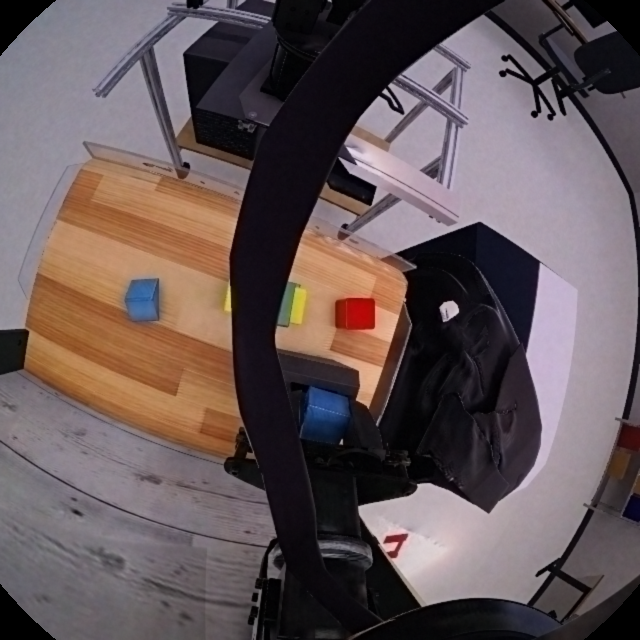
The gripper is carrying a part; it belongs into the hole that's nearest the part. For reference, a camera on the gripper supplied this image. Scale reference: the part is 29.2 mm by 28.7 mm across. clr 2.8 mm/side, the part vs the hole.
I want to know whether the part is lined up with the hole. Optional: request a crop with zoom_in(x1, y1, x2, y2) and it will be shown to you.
zoom_in(230, 320, 380, 470)
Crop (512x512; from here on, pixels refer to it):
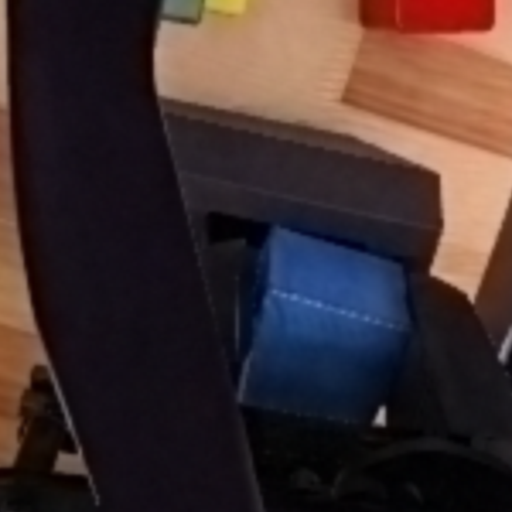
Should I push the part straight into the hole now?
No. Swing the part's tail end 4.5 deg left and 9.3 deg away from the camera, pivoting on its leading end. Turn it 7.5 deg counterclockwise, as seen from its tail end. Shift the part 9.1 mm left and 2.1 mm away from the camera. Then slide it straight in.
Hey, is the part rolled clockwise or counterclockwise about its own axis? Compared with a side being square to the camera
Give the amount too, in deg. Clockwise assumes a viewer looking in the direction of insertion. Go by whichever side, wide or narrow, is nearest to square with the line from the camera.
Clockwise, 21.8 deg
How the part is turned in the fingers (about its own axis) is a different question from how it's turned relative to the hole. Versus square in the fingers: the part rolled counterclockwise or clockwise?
Clockwise
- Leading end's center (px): [314, 300]
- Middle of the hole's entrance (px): [273, 292]
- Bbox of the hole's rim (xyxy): [184, 209, 369, 366]
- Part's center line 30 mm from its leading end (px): [318, 372]
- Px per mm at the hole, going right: 4.6
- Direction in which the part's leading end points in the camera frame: [-0.01, -0.16, 0.99]
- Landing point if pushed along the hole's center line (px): [316, 291]
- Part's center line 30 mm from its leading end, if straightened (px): [301, 390]
